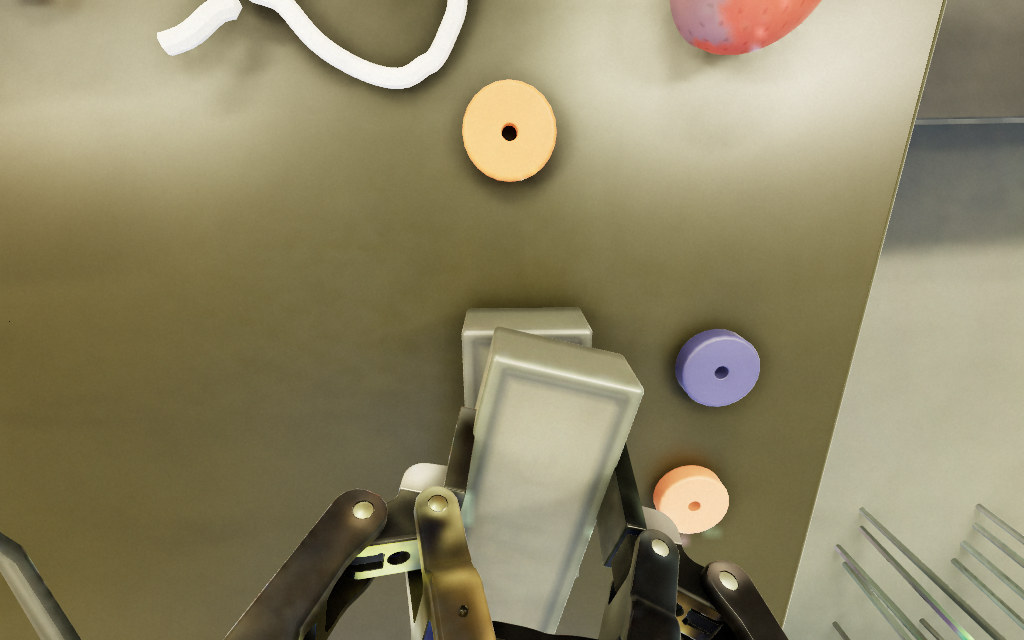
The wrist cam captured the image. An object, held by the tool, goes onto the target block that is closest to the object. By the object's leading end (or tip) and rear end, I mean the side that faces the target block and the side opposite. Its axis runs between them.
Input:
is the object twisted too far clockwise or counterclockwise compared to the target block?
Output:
clockwise
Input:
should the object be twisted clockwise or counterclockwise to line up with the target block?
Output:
counterclockwise
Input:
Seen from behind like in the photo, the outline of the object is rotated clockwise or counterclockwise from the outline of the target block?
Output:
clockwise
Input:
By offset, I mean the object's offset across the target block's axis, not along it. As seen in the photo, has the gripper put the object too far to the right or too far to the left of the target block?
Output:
It has put it too far to the left.
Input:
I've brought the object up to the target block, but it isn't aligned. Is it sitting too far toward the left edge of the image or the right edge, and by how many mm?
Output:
The left edge, 2.9 mm
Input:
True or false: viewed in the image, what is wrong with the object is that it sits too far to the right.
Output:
False
